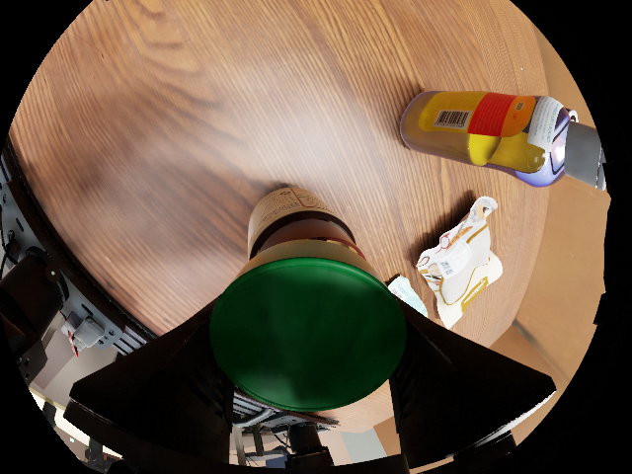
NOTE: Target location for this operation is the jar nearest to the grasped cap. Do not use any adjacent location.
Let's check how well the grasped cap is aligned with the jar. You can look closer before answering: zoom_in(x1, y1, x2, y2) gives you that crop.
zoom_in(100, 160, 380, 440)
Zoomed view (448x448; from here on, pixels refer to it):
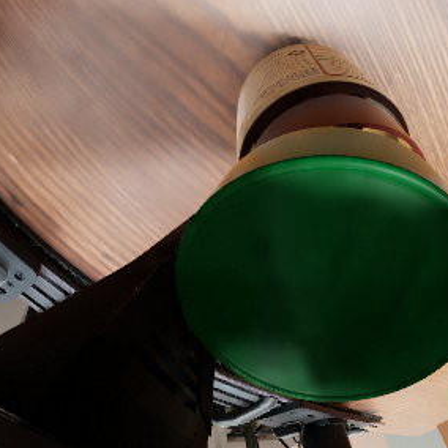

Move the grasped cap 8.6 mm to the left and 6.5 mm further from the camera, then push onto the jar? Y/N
No. That move goes the wrong way. Tilt the grasped cap's tail end 9° to the right and 20° further from the camera, pivoting on its leading end. Move the grasped cap 8.6 mm to the right and 6.5 mm further from the camera. Then slide it straight on.
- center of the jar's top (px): (346, 205)
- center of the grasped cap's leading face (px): (333, 255)
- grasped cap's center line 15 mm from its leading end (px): (332, 289)
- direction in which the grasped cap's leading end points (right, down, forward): [-0.02, -0.18, 0.98]
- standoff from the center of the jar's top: 23.2 mm
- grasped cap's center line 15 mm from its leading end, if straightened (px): (349, 300)
